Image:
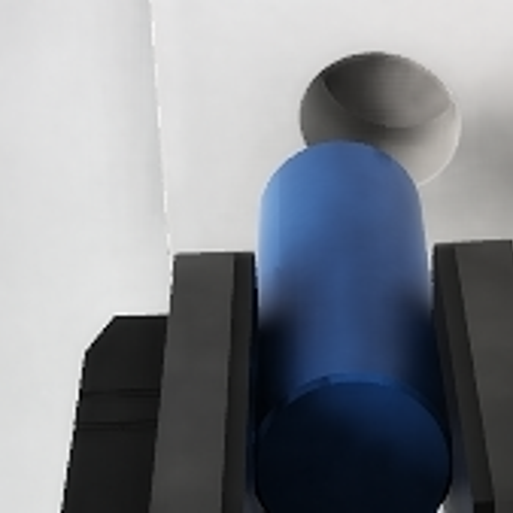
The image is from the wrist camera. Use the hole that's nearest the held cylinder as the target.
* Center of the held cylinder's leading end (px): [340, 214]
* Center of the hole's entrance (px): [379, 123]
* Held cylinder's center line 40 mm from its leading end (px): [350, 410]
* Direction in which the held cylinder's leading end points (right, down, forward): [-0.07, -0.30, 0.95]
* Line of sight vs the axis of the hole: 31.6 deg
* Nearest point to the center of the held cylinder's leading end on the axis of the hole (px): [358, 215]
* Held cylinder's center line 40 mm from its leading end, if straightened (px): [277, 477]
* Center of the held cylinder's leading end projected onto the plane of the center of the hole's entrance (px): [362, 123]

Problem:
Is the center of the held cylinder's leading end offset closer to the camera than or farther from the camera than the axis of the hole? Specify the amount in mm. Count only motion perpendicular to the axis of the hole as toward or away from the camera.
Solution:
0 mm

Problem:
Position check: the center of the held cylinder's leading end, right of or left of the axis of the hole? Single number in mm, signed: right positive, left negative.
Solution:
-2

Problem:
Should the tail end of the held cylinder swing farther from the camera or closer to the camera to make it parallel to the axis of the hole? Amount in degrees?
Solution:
Farther, 11.2 deg

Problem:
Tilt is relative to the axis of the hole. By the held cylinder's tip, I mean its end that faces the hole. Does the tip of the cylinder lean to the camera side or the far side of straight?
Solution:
It leans to the far side, by 11.2°.

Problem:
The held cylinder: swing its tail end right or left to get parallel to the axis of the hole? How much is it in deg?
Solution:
Left, 6.6 deg

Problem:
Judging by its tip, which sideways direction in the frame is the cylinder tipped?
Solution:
Left
